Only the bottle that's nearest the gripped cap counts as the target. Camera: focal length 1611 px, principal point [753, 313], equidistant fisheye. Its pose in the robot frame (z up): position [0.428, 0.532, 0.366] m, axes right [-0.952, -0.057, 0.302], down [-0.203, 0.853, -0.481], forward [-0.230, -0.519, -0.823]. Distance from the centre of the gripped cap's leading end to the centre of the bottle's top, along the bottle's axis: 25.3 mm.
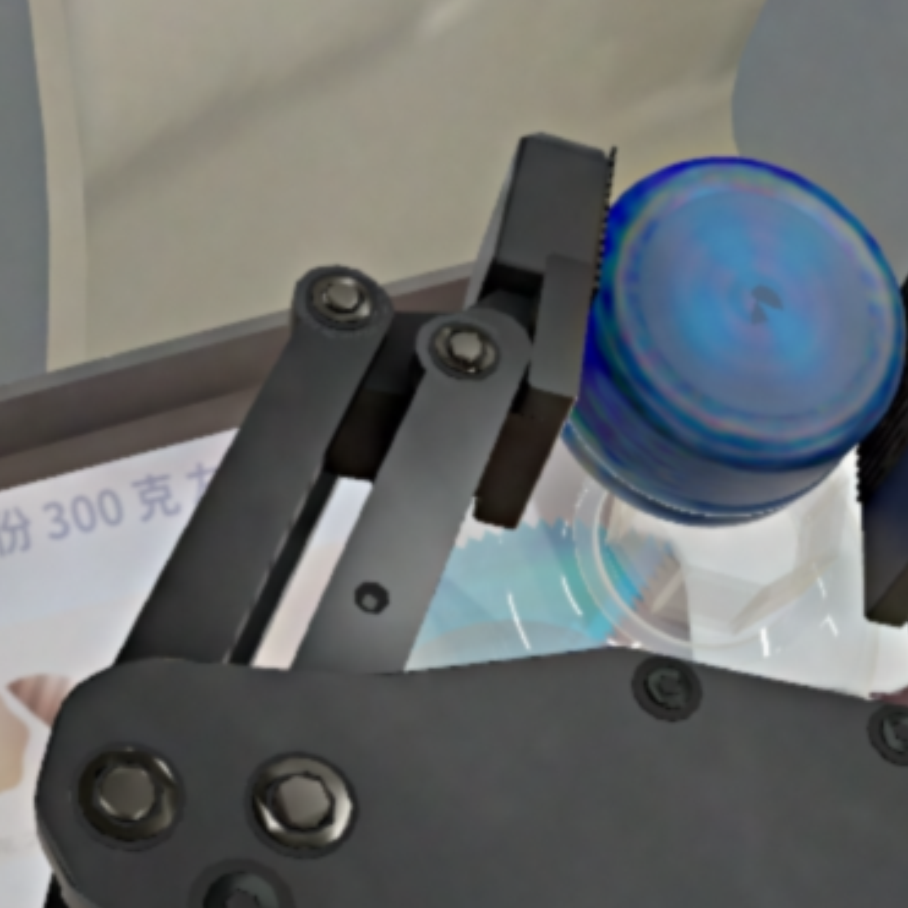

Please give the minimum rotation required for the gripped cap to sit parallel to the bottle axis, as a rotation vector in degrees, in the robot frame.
[3, 3, 0]
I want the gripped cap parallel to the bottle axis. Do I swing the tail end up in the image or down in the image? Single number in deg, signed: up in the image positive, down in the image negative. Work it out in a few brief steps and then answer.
Bottom at [693, 375]
10 mm back along its center line: [729, 332]
If it were straight, that would be at [723, 326]
The difference has a component of 5.7 px down in the image
At about 9.49 px/mm, that's 5.7 / 9.49 = 0.6 mm
Its tail end leans asin(0.6 / 10) = 3° that way, so its bottom points up in the image
Answer: 3
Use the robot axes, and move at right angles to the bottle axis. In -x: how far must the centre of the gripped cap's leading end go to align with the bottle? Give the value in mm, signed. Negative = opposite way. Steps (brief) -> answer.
Move right ≈ 13.0 mm, along [-1.00, -0.06, 0.00]
Move down in the image ≈ -0.5 mm, along [-0.06, 1.00, 0.00]
x: 13.0 × -1.0 + -0.5 × -0.06 = -13.0 mm
Answer: 13.0
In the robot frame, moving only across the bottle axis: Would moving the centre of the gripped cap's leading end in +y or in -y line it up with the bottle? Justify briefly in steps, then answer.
Move right ≈ 13.0 mm, along [-1.00, -0.06, 0.00]
Move down in the image ≈ -0.5 mm, along [-0.06, 1.00, 0.00]
y: 13.0 × -0.06 + -0.5 × 1.0 = -1.3 mm
Answer: -y
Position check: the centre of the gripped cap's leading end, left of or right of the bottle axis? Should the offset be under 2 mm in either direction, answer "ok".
Left
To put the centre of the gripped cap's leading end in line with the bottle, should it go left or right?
Right
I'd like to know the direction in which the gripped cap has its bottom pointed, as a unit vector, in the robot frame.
[0.06, -0.06, -1.00]
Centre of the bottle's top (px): [744, 488]
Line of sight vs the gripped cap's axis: 30°
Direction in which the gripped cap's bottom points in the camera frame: [-0.36, 0.42, 0.84]
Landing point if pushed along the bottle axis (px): [631, 477]
